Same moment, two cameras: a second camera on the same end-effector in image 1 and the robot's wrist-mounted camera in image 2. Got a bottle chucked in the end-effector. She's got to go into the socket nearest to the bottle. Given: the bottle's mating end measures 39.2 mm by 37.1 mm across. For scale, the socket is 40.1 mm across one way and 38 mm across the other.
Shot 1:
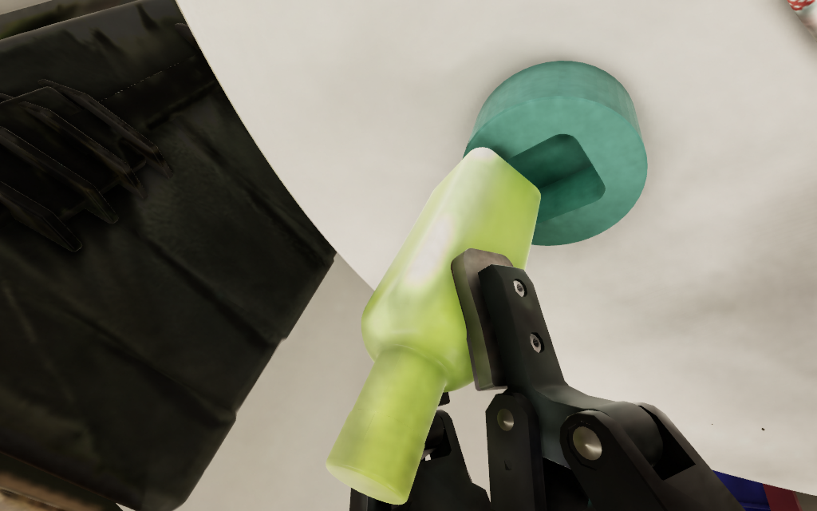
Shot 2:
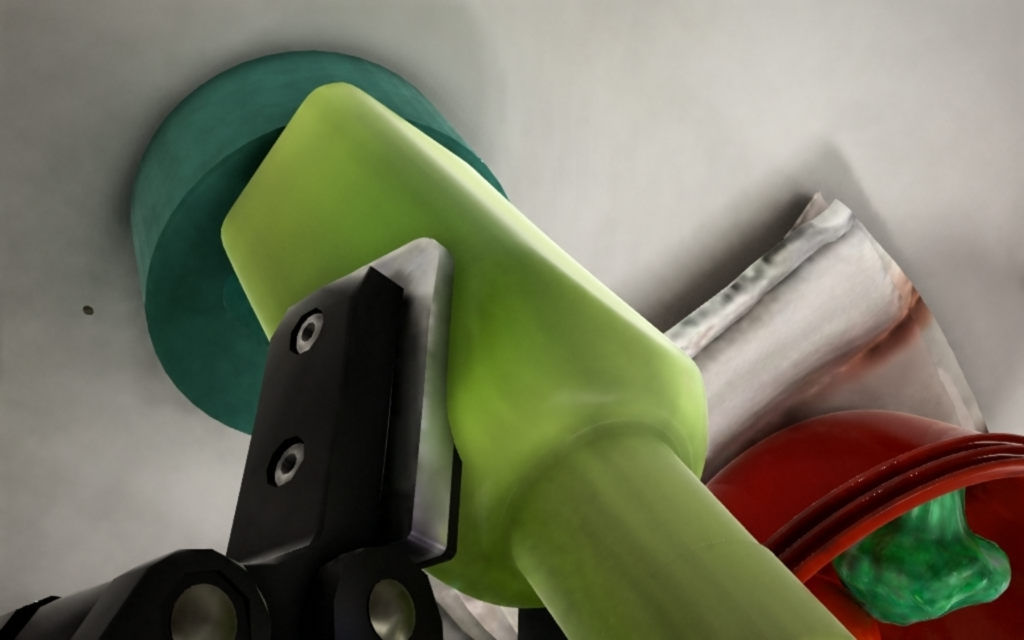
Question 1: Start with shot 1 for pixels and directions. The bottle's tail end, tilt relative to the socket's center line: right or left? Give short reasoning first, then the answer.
Leading end at (483, 195)
50 mm back along its center line: (454, 274)
If it were straight, that would be at (462, 280)
The difference has a component of 8.6 px left
At about 2.84 px/mm, that's 8.6 / 2.84 = 3.0 mm
Its tail end leans asin(3.0 / 50) = 3° that way, so its leading end points right
Answer: left
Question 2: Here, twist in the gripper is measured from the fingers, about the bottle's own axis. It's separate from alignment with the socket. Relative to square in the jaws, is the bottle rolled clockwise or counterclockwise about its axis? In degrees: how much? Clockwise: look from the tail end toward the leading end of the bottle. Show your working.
Across its leading end, its midline runs from (451, 169) to (514, 221)
Square in the fingers, that would run from (453, 167) to (512, 222)
So it's rolled about 4° counterclockwise
Answer: counterclockwise, 4°
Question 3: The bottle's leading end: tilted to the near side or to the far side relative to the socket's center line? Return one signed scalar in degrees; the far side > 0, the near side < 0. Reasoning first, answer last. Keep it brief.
If it were straight, the bottle would be seen about 37° from end-on
It's seen about 36° from end-on
Its tail end leans 37 - 36 = 1° to the near side, so its leading end points to the far side
Answer: 1
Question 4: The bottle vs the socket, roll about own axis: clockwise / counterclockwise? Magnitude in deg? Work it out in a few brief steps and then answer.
Across its leading end, its midline runs from (451, 169) to (514, 221)
Matched to the socket, that would run from (460, 163) to (505, 225)
So it's rolled about 16° counterclockwise
Answer: counterclockwise, 16°
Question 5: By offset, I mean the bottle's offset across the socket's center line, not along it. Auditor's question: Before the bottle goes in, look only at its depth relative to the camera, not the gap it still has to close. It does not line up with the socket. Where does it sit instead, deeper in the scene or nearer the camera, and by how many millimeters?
Deeper in the scene, 1.6 mm
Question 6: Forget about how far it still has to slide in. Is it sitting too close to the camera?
No
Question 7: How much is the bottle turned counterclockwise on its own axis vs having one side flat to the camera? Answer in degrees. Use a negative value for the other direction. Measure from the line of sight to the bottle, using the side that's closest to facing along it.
-24
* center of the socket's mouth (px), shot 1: (545, 183)
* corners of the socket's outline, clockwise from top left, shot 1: (483, 172), (570, 126), (611, 195), (526, 228)
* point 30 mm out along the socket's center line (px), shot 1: (541, 227)
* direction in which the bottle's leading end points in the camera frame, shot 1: [0.35, -0.66, 0.66]
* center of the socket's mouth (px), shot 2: (347, 295)
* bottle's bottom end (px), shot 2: (355, 210)
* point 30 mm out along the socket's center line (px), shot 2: (388, 379)
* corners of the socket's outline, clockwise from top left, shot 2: (206, 294), (360, 169), (471, 296), (335, 404)
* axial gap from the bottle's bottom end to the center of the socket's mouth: 12.1 mm
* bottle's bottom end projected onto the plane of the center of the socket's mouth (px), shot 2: (339, 182)
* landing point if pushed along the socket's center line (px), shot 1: (487, 180)
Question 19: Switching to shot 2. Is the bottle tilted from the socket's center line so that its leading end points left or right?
left
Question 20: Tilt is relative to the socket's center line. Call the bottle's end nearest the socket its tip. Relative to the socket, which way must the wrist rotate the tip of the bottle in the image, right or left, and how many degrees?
Right, 3 degrees
